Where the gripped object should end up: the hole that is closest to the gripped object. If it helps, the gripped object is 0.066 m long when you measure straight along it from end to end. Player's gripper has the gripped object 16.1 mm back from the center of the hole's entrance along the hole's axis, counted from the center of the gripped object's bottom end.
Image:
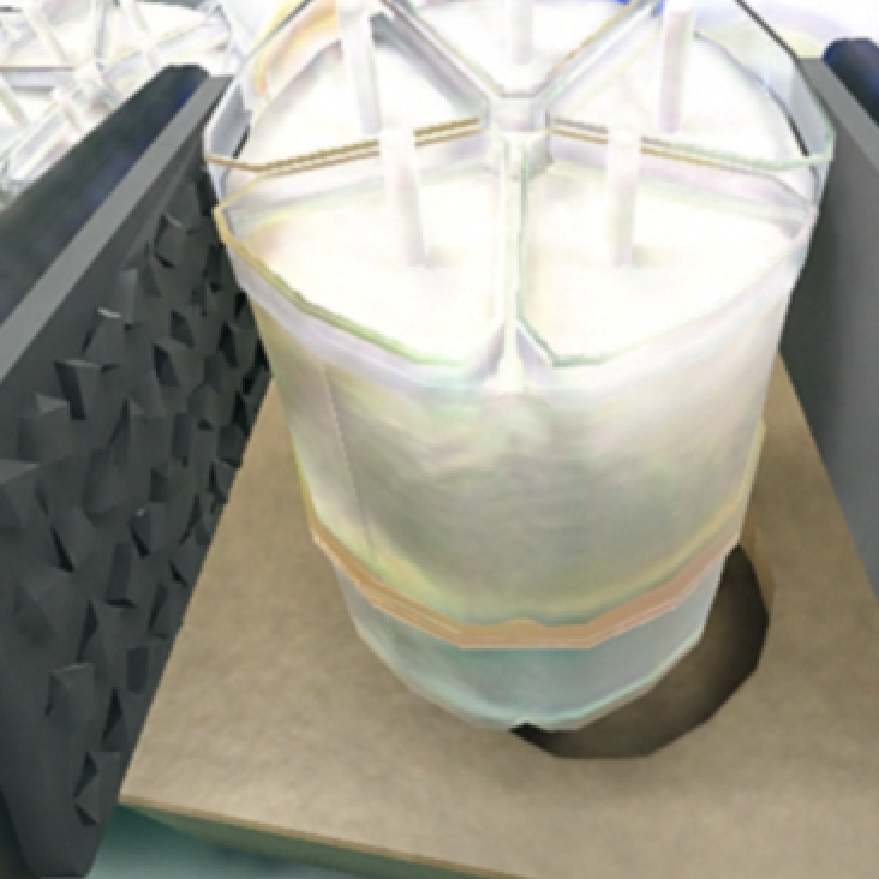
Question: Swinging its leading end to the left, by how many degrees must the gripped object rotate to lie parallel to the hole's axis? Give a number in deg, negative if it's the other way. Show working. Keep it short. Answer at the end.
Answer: Leading end at [530, 549]
50 mm back along its center line: [519, 212]
If it were straight, that would be at [433, 277]
The difference has a component of 101.5 px to the right
At about 14.5 px/mm, that's 101.5 / 14.5 = 7.0 mm
Its top leans asin(7.0 / 50) = 8° that way, so its leading end points to the left
Answer: -8
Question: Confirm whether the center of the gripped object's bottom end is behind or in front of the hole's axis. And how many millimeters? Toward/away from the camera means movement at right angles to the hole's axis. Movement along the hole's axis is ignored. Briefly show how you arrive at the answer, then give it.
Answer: Leading end at [530, 549], hole at [597, 578]
Gap along the axis ≈ 16.1 mm
Pushed straight in, it lands at [549, 601]
Its miss has a component of 8.2 px toward the viewer
Scale that way ≈ 8.48 px/mm
Offset = 8.2 / 8.48 = 1.0 mm
Answer: in front, 1.0 mm
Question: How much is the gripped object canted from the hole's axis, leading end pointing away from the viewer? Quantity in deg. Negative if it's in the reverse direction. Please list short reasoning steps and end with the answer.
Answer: If it were straight, the gripped object would be seen about 22° from end-on
It's seen about 27° from end-on
Its top leans 27 - 22 = 5° away from the viewer, so its leading end points toward the viewer
Answer: -5
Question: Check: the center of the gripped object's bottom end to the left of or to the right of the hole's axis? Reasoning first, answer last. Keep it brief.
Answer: Leading end at [530, 549], hole at [597, 578]
Gap along the axis ≈ 16.1 mm
Pushed straight in, it lands at [549, 601]
Its miss has a component of 53.4 px to the left
Scale that way ≈ 8.7 px/mm
Offset = 53.4 / 8.7 = 6.1 mm
Answer: left
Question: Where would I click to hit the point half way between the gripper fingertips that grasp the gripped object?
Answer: [521, 211]
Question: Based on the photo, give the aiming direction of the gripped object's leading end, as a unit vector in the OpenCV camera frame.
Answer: [0.03, 0.65, 0.76]
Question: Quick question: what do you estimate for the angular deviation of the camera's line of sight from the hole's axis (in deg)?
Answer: 20°
